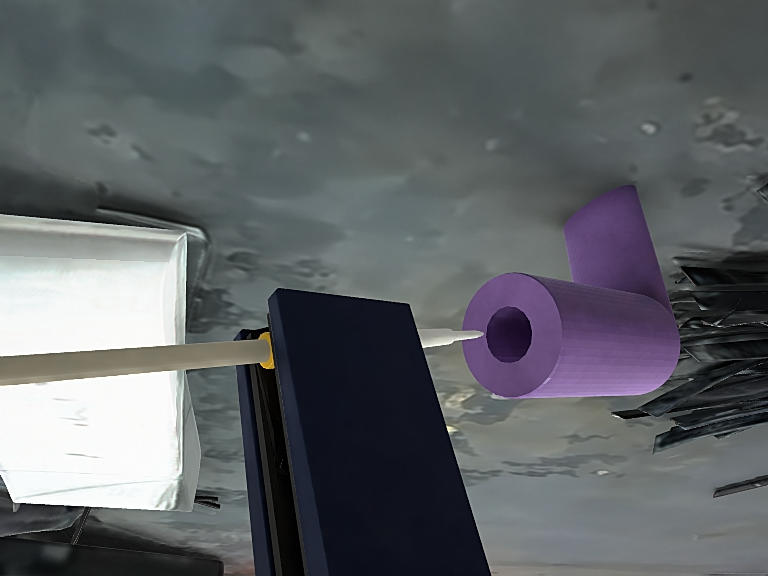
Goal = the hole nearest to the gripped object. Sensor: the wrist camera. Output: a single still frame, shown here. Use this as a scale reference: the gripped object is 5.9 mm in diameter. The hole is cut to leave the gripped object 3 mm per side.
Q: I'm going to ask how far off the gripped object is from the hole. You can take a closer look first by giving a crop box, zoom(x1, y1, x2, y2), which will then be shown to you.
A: zoom(390, 250, 580, 440)
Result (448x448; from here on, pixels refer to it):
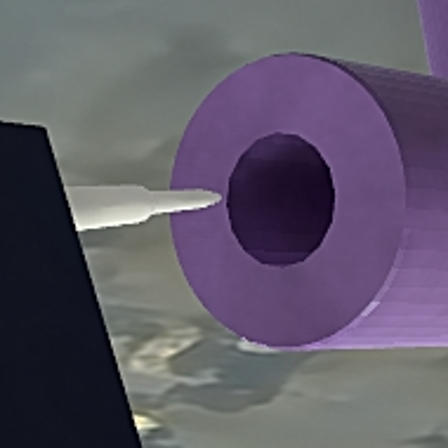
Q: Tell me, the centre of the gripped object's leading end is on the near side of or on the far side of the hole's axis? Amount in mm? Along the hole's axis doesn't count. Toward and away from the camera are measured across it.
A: 4.9 mm to the far side
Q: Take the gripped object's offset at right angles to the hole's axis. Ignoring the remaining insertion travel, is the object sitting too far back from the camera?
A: Yes.
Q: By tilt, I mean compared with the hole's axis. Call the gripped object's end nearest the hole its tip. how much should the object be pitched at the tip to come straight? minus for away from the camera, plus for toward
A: -3°
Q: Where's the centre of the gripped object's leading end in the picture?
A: [218, 197]
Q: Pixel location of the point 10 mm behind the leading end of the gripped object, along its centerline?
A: [139, 203]
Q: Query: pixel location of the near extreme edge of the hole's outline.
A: [335, 203]
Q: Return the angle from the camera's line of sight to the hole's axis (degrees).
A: 38
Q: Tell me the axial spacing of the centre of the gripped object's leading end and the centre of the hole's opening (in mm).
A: 2.4
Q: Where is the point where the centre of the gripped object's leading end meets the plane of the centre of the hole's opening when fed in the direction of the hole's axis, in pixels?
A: [235, 198]
